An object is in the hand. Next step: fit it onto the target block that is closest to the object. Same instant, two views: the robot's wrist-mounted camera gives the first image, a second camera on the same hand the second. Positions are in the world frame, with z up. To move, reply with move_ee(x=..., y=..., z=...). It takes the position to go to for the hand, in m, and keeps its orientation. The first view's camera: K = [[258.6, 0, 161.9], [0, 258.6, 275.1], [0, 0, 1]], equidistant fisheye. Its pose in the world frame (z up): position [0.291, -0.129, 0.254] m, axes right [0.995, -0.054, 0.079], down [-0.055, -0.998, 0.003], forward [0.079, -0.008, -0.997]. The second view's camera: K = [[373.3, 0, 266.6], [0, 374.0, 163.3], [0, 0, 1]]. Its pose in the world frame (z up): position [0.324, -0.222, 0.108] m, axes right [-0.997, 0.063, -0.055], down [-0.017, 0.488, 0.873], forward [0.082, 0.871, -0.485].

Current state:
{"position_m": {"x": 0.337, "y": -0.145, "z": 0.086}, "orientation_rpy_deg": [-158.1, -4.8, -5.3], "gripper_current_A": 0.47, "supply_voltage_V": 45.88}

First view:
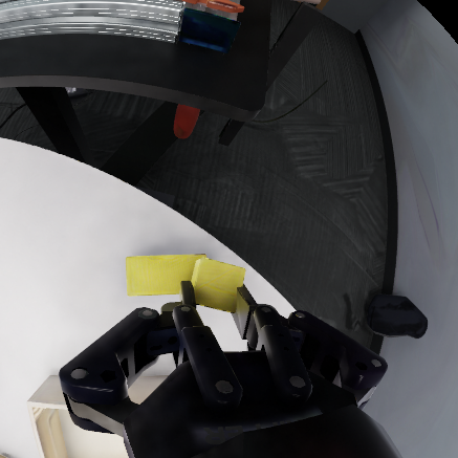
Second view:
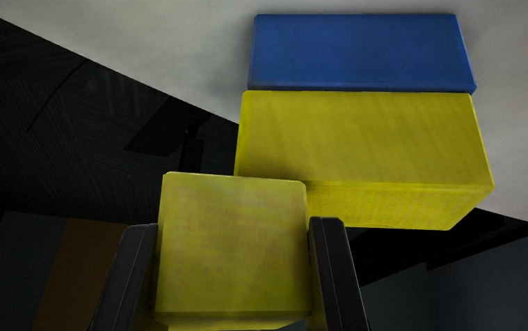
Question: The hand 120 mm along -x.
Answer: move_ee(x=0.217, y=-0.145, z=0.086)

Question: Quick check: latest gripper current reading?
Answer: 0.47 A

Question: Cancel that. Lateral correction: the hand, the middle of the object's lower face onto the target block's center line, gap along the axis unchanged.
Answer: move_ee(x=0.306, y=-0.136, z=0.086)
